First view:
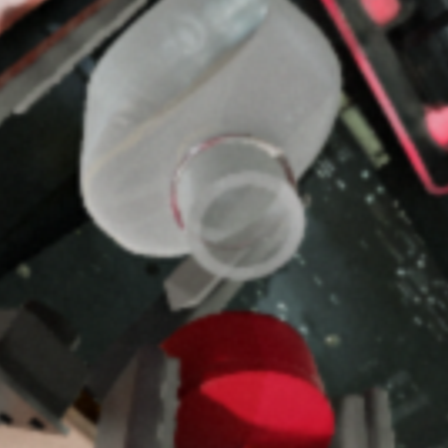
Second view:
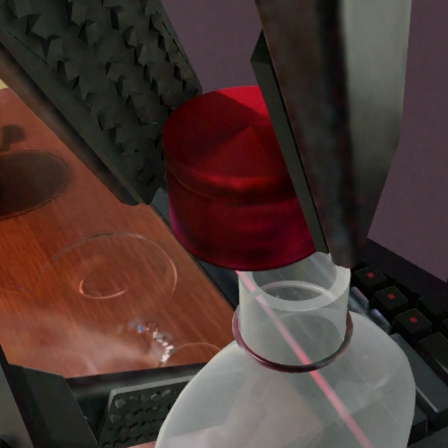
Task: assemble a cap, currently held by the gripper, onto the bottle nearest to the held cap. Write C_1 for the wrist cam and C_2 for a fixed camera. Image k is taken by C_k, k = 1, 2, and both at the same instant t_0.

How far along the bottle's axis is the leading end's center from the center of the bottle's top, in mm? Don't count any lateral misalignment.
28.9 mm
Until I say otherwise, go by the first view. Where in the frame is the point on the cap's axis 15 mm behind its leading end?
[245, 432]
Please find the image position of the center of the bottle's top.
[246, 227]
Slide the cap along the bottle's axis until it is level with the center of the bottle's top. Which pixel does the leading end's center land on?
[211, 298]
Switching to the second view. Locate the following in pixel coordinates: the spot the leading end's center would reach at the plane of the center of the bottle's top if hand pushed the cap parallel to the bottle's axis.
[255, 324]
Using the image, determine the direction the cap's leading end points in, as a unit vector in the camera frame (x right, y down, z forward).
[0.02, 0.80, 0.60]
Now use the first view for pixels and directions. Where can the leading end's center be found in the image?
[231, 379]
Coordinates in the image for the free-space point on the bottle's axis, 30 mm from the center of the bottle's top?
[275, 302]
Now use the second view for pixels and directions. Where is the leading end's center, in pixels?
[254, 212]
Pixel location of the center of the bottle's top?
[294, 270]
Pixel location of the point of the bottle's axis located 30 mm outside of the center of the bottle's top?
[297, 157]
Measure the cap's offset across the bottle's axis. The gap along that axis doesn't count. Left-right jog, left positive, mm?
-8.1 mm
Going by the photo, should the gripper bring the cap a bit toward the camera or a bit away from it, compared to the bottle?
A bit away from the camera, 16.4 mm.
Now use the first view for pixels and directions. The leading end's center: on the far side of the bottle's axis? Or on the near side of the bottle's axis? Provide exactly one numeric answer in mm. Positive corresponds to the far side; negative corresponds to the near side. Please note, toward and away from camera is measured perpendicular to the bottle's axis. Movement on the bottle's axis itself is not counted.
14.2
